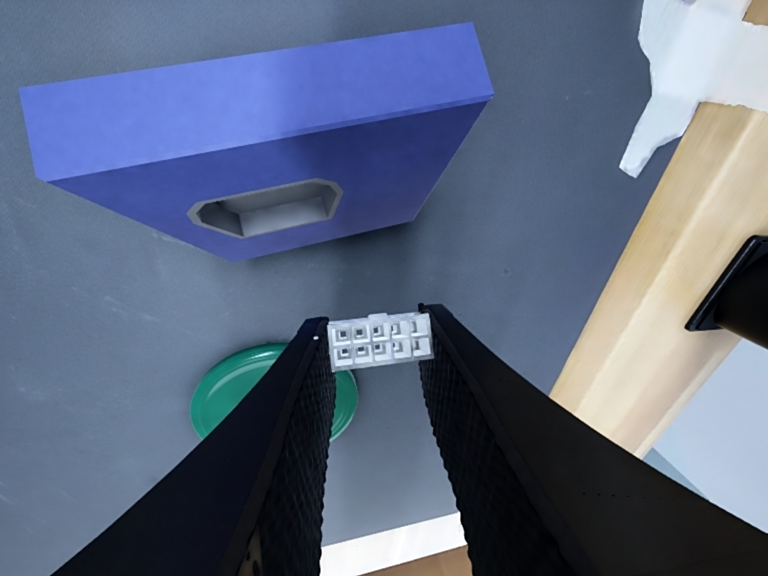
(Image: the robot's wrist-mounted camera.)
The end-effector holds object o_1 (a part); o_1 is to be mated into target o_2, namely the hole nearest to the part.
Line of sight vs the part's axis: 89°
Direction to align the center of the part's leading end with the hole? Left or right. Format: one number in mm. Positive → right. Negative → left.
-18
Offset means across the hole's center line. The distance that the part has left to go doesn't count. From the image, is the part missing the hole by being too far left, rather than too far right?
No
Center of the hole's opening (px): (275, 212)
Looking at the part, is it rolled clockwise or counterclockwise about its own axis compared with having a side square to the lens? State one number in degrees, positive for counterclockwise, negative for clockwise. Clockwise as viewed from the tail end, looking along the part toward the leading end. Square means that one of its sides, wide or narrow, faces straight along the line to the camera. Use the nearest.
-4
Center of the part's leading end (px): (374, 315)
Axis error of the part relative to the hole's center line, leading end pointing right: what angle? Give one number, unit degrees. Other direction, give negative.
9
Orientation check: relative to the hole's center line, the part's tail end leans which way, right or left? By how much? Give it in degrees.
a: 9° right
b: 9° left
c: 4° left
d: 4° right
b
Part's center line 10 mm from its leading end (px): (378, 354)
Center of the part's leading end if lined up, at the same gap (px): (305, 333)
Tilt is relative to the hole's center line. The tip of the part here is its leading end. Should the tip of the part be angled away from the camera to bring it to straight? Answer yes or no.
no
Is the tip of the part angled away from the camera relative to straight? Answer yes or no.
yes
